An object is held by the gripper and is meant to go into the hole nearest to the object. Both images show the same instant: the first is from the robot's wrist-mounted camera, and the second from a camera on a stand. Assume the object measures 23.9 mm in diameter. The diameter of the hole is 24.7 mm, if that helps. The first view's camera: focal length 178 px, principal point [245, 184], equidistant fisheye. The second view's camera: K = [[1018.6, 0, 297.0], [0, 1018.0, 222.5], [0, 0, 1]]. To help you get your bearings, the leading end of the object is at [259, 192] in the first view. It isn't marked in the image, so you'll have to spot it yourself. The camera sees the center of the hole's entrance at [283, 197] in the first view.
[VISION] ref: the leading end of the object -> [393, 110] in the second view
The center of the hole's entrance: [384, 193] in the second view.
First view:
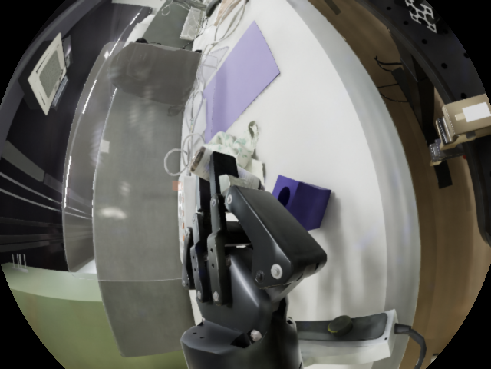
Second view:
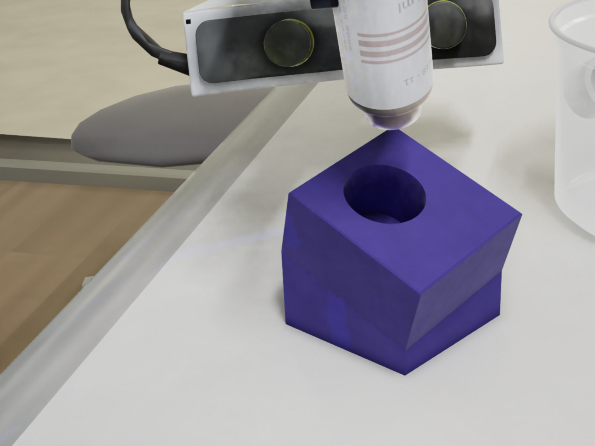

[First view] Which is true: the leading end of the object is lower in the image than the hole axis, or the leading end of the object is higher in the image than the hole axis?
Lower

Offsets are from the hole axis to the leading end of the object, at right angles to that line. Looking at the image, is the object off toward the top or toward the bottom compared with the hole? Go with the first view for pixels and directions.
It's off toward the bottom of the image.
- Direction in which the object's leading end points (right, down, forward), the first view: [0.79, 0.42, 0.44]
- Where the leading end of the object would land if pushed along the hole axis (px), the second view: [377, 183]
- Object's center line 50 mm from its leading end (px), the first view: [214, 168]
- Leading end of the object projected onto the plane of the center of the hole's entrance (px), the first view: [284, 200]

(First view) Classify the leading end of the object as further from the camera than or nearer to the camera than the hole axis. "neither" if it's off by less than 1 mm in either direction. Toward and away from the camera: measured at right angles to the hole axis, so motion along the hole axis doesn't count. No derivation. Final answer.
Nearer

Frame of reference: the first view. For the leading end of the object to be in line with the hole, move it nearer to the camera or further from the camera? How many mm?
Further, 4.0 mm
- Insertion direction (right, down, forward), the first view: [0.92, 0.29, 0.26]

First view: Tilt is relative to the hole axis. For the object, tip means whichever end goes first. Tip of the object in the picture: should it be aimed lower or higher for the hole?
higher

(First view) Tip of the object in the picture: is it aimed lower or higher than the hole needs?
lower

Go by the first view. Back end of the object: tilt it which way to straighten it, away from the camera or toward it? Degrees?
Away from the camera, 11°

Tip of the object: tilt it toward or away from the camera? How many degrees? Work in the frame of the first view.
Toward, 11°
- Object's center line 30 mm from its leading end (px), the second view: [382, 22]

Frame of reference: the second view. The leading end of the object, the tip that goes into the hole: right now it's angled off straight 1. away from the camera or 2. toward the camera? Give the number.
1

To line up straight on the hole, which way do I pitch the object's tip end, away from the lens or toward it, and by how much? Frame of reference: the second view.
Toward the lens, 4°
